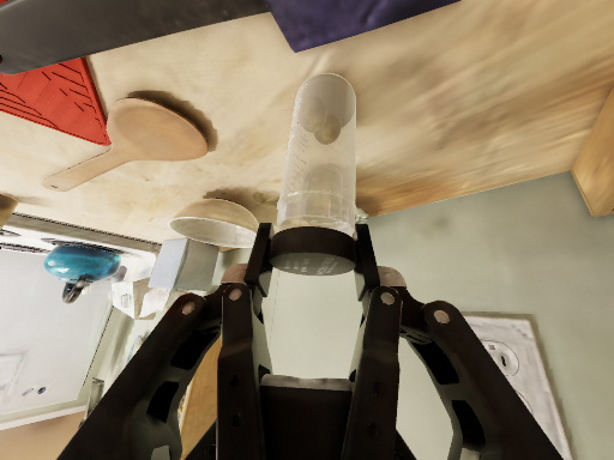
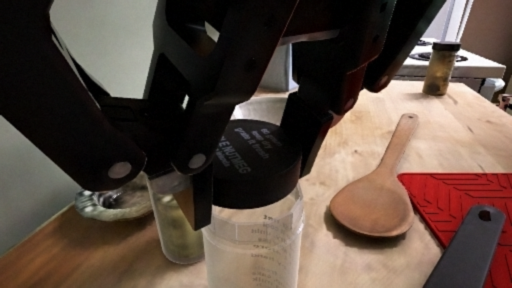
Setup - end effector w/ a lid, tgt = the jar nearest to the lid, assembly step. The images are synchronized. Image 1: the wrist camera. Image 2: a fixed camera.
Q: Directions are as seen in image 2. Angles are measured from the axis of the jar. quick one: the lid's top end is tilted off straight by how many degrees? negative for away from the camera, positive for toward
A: +5°

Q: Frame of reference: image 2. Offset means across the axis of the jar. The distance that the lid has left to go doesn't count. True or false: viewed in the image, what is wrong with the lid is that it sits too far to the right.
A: False

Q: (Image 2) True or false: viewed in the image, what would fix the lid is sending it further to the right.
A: True

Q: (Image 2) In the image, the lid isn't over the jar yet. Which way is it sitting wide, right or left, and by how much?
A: Left, 3.8 mm

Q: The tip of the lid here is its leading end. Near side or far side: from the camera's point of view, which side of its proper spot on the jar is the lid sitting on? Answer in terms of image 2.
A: Far side

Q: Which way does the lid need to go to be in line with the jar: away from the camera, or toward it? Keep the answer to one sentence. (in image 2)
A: It needs to go toward the camera.

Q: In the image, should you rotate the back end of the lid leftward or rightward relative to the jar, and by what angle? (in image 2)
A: Leftward, 2°

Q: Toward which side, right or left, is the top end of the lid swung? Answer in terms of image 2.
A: right
